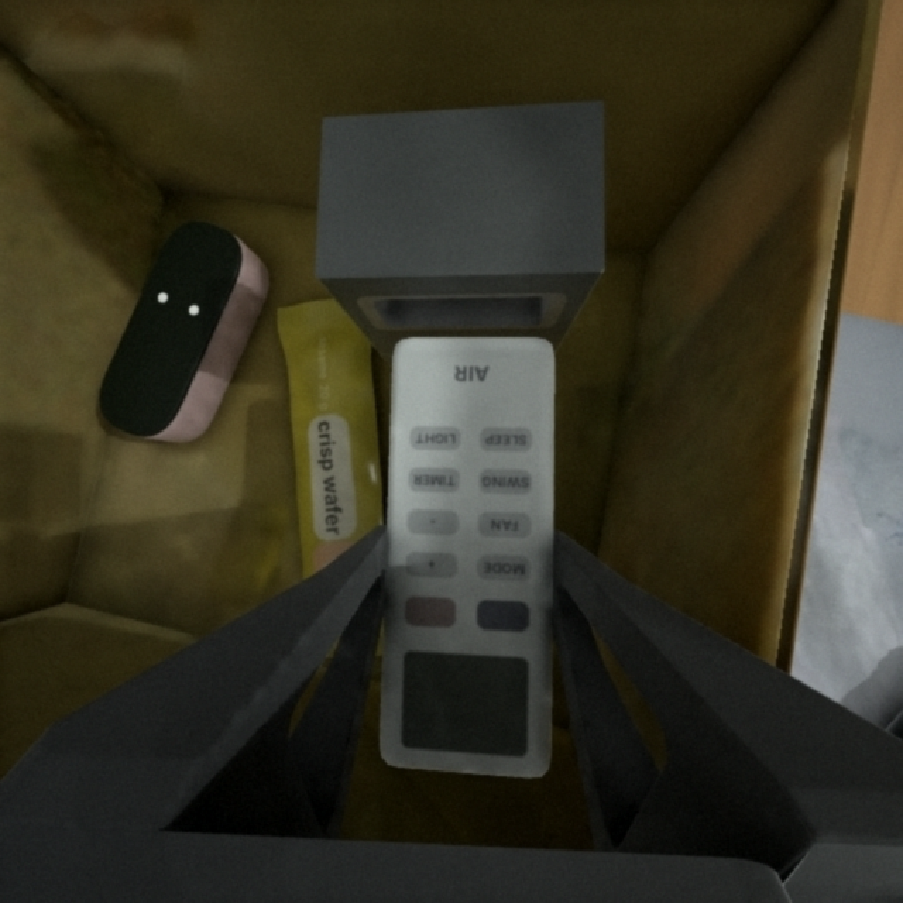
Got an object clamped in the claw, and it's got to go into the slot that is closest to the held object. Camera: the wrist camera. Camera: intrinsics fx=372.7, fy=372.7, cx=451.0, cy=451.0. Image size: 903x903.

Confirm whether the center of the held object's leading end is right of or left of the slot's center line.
Right
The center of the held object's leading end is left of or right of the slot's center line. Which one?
Right
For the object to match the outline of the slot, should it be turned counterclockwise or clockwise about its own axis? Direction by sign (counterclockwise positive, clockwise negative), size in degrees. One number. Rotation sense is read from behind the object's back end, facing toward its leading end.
+1
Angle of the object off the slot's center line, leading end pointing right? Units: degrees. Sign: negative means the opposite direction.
0
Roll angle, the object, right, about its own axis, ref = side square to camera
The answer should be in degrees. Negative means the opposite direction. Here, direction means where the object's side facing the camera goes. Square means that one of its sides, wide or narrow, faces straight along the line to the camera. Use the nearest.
-1
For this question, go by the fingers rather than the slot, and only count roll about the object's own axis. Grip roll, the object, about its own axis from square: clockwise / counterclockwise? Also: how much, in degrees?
Counterclockwise, 3°
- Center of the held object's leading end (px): x=473, y=344
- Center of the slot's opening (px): x=461, y=313
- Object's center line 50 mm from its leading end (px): x=469, y=509
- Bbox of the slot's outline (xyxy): [370, 296, 551, 327]
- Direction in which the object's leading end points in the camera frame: [0.02, -1.00, 0.06]
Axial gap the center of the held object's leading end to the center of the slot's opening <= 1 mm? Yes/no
No
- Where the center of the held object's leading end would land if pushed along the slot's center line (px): x=473, y=317
